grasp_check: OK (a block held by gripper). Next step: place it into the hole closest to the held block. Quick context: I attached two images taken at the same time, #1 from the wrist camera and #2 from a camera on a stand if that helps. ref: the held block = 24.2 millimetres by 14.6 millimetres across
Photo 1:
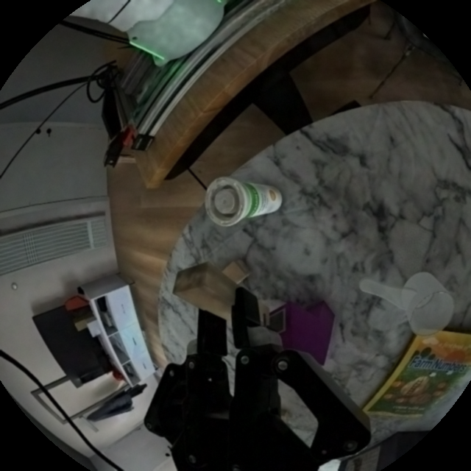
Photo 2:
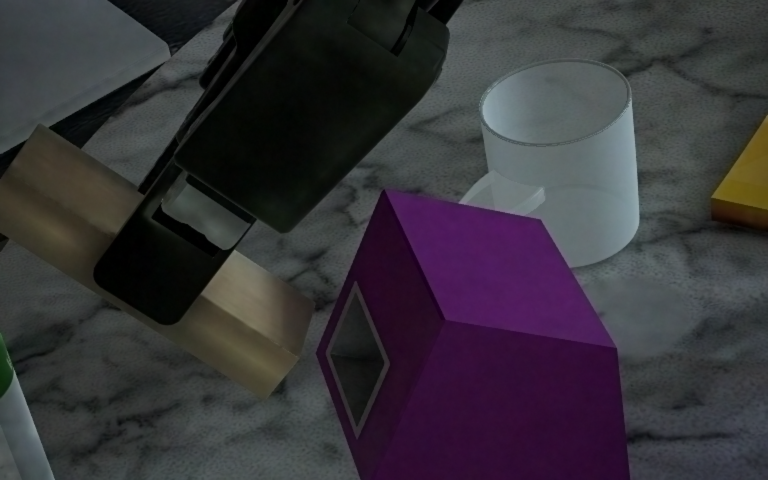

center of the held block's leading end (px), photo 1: (255, 318)
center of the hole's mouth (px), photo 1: (270, 325)
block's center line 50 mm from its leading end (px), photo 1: (217, 296)
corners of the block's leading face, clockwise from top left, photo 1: (243, 312), (269, 307), (269, 325), (242, 328)
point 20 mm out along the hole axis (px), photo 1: (252, 316)
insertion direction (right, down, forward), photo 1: [0.78, 0.57, 0.23]
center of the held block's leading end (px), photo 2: (291, 351)
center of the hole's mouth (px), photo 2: (356, 358)
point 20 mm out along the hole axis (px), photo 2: (275, 346)
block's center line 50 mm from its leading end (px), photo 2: (104, 231)
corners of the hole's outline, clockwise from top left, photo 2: (355, 291), (384, 363), (356, 427), (329, 353)
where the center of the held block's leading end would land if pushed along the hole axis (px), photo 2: (356, 360)
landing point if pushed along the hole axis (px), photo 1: (270, 325)
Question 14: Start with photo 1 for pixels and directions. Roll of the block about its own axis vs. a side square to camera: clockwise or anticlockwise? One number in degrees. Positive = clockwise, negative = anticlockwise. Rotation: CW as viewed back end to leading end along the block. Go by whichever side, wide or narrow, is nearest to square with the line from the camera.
-34
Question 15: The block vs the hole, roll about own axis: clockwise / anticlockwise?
clockwise
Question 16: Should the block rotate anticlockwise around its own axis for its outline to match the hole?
yes
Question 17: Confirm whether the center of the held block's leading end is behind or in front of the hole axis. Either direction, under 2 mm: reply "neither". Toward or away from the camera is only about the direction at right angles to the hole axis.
neither
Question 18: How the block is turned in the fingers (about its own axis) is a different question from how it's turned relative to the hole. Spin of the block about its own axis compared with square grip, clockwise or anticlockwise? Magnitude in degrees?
clockwise, 6 degrees
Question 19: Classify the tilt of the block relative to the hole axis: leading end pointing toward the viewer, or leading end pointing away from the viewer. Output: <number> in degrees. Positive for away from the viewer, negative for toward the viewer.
25
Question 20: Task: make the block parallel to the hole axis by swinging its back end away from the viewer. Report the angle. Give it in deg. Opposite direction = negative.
25
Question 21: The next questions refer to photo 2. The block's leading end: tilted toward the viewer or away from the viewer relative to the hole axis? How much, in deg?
toward, 9 degrees
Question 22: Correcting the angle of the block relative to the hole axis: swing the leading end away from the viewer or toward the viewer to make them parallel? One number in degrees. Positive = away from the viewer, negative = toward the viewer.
9
